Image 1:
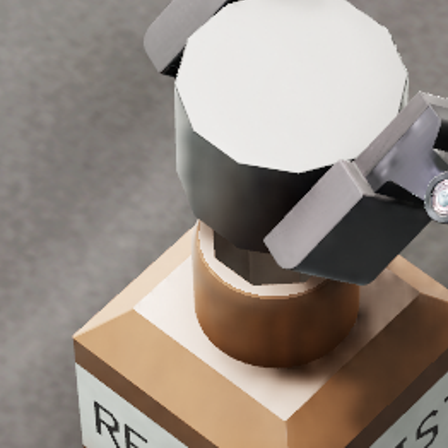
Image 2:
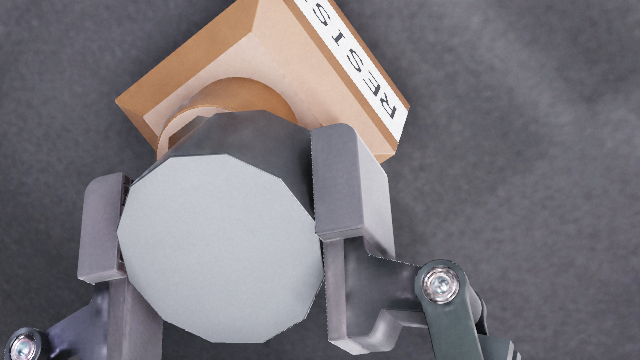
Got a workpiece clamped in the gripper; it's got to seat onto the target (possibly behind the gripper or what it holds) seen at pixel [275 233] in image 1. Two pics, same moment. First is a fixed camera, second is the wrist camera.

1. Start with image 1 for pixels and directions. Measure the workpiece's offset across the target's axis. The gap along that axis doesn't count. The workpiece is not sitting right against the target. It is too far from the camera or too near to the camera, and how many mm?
Too far from the camera, by 9.8 mm.
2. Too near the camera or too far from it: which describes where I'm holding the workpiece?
Too far from it.
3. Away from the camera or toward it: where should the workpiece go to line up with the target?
Toward it
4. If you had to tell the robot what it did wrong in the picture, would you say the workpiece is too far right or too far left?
I'd say it's too far right.
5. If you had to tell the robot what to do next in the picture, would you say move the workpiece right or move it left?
I'd say move it left.
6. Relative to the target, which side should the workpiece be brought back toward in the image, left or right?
Left
